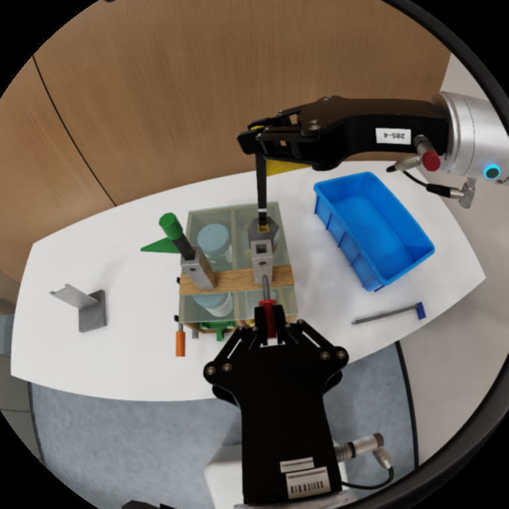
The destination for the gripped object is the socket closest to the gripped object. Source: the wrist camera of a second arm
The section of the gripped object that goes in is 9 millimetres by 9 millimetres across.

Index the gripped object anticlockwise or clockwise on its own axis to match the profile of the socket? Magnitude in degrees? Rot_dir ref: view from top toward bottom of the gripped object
Hard to tell from this view: probably between 12 deg clockwise and 27 deg anticlockwise. I'd look again from closer, or from another side.
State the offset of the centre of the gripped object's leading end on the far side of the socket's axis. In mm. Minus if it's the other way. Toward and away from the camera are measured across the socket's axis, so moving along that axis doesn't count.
+5.9
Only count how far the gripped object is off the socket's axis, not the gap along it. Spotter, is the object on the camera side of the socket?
No
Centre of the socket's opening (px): (263, 227)
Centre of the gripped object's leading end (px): (262, 223)
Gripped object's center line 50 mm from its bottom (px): (262, 192)
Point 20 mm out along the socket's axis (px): (263, 216)
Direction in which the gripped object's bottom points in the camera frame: [0.05, 0.50, 0.86]
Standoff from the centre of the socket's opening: 0.8 mm
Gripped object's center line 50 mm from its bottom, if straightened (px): (262, 193)
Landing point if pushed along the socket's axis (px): (262, 223)
